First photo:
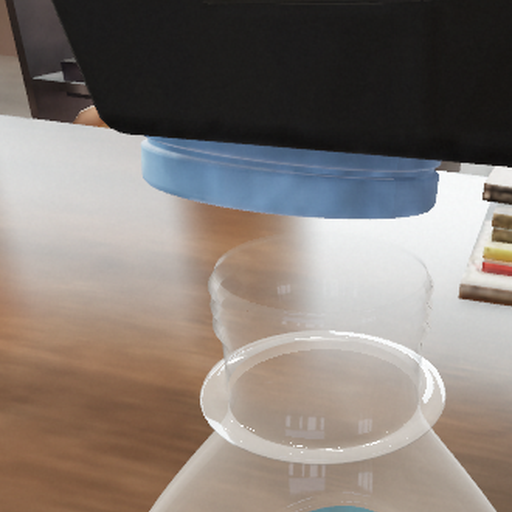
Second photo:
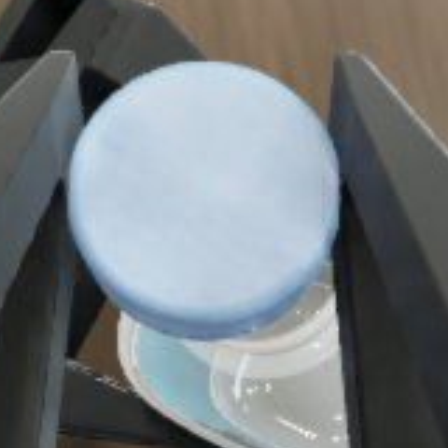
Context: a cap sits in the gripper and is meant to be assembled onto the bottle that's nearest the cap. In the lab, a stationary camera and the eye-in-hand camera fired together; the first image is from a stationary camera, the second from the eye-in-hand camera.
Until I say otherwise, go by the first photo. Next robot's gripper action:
Tilt the cap's rear end 3.9° left and 8.4° towards the camera, pivoting on its leading end. Move the cap 3 mm right and 3 mm away from the camera. Then slide it straight on.
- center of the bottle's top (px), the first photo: [324, 272]
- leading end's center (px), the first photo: [294, 191]
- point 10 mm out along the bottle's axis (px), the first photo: [323, 187]
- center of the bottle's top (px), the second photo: [250, 247]
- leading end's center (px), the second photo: [205, 219]
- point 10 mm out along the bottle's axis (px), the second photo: [239, 231]
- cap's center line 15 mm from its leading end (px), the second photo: [204, 186]
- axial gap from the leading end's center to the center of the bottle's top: 10 mm
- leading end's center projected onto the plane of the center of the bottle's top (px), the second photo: [219, 237]
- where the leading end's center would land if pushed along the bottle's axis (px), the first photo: [296, 281]
